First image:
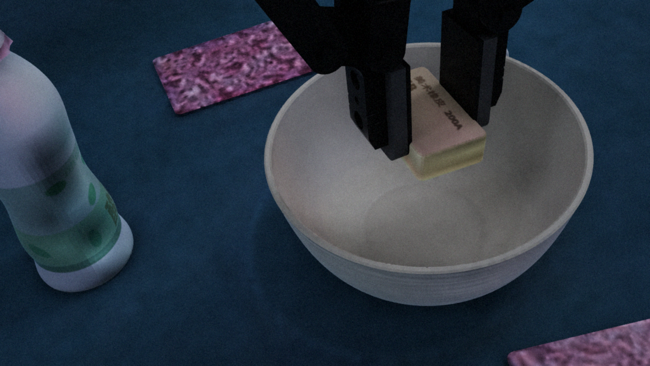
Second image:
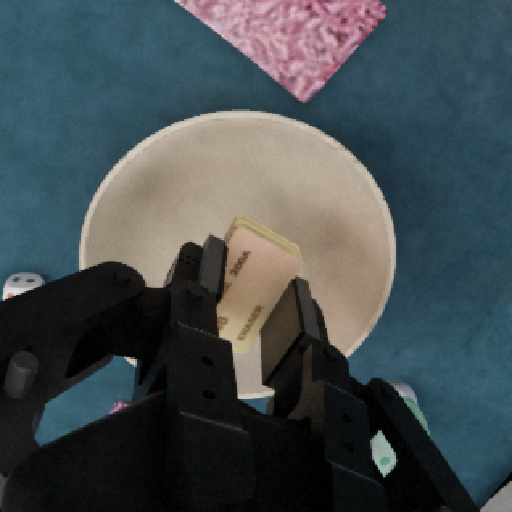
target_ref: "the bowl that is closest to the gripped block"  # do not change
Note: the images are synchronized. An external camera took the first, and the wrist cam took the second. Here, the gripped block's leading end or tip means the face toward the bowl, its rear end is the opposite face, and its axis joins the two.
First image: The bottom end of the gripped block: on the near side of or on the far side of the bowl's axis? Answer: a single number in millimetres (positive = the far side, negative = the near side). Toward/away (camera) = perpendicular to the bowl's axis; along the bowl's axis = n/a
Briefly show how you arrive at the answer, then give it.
The first image: leading end at (421, 135), bowl at (423, 139)
The second image: leading end at (241, 279), bowl at (239, 275)
Let g be the gap along the axis, d the offset away from the first image's camera, and s the offset to the right in the first image
s ≈ -0.6 mm
In the first image it looks 1.5 mm out along the axis: 0.72 g + 0.7 d = 1.5
In the second image it looks 0.5 mm across the axis (right is positive): -0.88 d - 0.47 s = 0.5
Solving: g = 2.3 mm, d = -0.2 mm
Answer: -0.2
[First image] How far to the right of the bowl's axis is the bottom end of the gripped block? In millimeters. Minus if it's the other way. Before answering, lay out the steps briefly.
Leading end at (421, 135), bowl at (423, 139)
Gap along the axis ≈ 2.4 mm
Pushed straight in, it lands at (421, 139)
Its miss has a component of 1.6 px left
Scale that way ≈ 2.81 px/mm
Offset = 1.6 / 2.81 = 0.6 mm
Answer: -0.6
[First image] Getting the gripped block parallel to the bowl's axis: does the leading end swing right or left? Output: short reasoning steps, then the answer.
Leading end at (421, 135)
10 mm back along its center line: (423, 113)
If it were straight, that would be at (421, 114)
The difference has a component of 1.4 px right
At about 2.92 px/mm, that's 1.4 / 2.92 = 0.5 mm
Its rear end leans asin(0.5 / 10) = 3° that way, so its leading end points left
Answer: right
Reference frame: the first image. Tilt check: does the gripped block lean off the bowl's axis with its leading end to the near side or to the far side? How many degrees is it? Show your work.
If it were straight, the gripped block would be seen about 46° from end-on
It's seen about 47° from end-on
Its rear end leans 47 - 46 = 1° to the far side, so its leading end points to the near side
Answer: 1° to the near side
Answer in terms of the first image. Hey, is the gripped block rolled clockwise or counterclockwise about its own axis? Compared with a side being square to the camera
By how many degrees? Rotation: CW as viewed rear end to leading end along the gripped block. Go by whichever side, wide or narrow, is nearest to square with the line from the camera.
32° counterclockwise
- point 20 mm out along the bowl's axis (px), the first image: (423, 96)
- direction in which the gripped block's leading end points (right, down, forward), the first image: [0.05, 0.68, 0.73]
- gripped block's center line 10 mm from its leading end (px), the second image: (241, 291)
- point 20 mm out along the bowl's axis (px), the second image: (242, 303)
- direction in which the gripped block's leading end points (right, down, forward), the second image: [0.01, -0.49, 0.87]
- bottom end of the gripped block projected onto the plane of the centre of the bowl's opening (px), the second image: (241, 276)
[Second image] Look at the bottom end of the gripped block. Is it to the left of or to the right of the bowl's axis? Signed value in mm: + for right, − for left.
0.5
